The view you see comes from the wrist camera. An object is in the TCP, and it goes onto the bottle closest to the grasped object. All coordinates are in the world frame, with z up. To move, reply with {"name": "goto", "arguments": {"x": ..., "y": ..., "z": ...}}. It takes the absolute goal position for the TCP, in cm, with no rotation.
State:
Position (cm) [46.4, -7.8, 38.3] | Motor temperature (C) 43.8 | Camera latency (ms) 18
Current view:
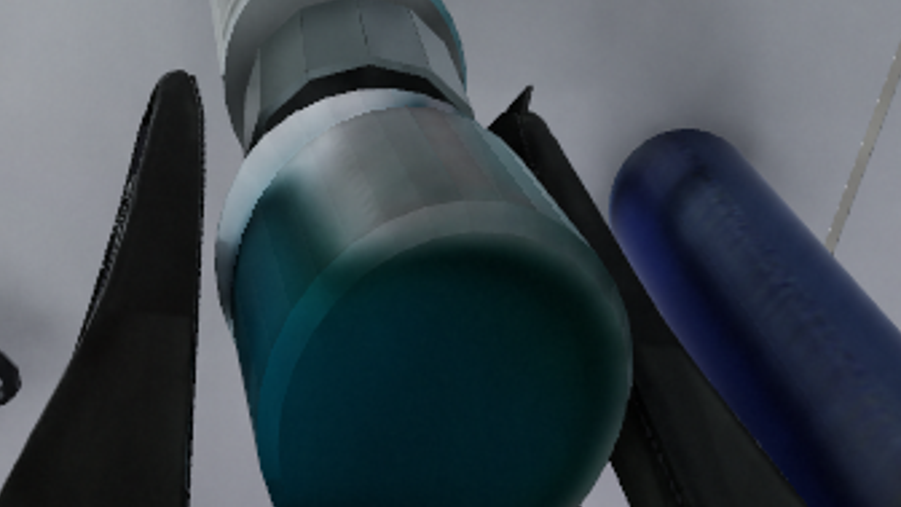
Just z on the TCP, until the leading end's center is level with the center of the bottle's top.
{"name": "goto", "arguments": {"x": 46.4, "y": -7.8, "z": 36.4}}
